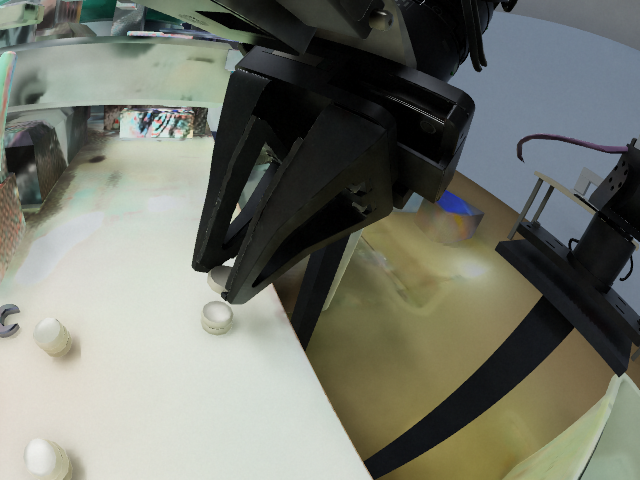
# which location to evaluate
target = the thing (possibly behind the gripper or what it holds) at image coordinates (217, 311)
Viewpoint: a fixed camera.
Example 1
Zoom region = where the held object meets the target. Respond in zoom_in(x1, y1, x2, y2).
zoom_in(180, 240, 290, 350)
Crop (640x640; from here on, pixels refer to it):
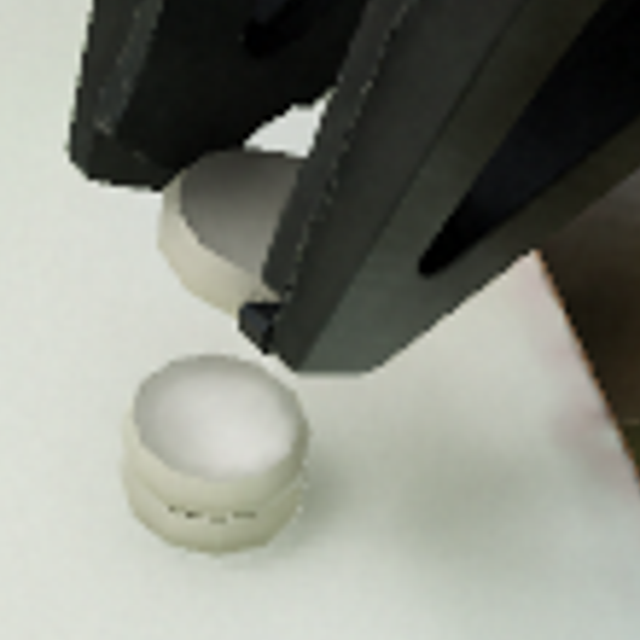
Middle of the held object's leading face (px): [261, 255]
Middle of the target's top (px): [216, 415]
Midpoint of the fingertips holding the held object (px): [223, 248]
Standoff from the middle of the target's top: 21.4 mm
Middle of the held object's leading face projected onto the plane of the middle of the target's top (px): [248, 443]

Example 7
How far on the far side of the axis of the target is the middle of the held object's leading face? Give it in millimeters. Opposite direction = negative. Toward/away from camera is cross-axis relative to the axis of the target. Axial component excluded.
-2.8

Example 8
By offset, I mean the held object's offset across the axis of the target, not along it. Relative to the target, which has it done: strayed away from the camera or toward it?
toward

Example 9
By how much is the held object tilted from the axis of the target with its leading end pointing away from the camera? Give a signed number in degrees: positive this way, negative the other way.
-2

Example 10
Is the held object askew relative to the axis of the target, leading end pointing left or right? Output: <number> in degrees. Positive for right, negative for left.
-7
